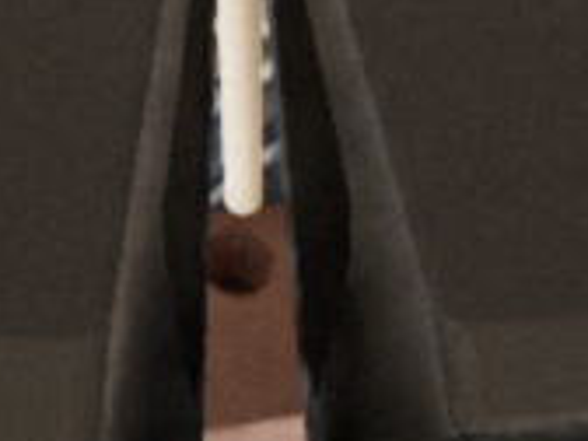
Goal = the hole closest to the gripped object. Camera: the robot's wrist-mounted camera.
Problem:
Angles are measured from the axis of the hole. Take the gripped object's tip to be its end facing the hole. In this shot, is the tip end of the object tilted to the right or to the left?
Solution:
It's tilted to the right.

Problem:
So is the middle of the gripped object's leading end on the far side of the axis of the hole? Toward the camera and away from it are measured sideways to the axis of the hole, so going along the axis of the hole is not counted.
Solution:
Yes

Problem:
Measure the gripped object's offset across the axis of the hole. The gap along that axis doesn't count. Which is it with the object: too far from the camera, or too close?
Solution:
Too far from the camera, 7.0 mm.
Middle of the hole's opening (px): (236, 261)
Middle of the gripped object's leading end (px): (243, 202)
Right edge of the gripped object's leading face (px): (261, 204)
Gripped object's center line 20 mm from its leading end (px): (241, 107)
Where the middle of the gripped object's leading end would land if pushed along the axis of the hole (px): (238, 220)
